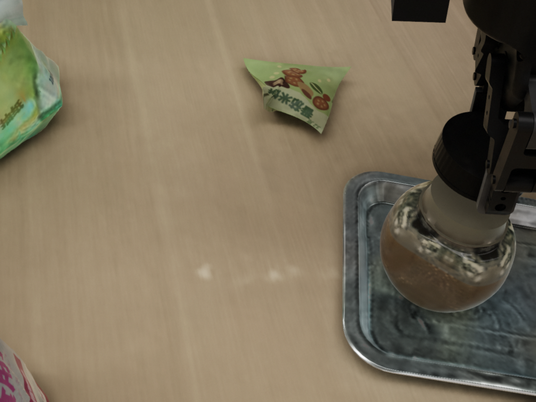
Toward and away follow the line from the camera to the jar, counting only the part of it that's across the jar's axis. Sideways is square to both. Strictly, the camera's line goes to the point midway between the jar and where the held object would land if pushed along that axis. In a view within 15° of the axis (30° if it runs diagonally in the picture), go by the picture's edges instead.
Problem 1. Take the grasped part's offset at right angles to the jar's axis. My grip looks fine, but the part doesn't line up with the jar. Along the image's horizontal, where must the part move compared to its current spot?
To the right of it.
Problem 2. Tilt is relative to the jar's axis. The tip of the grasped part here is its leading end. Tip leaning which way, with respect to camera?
Away from the camera.
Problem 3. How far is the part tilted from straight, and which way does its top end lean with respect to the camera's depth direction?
3 degrees, top end toward the camera
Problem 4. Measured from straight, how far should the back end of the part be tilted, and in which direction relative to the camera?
3°, away from the camera
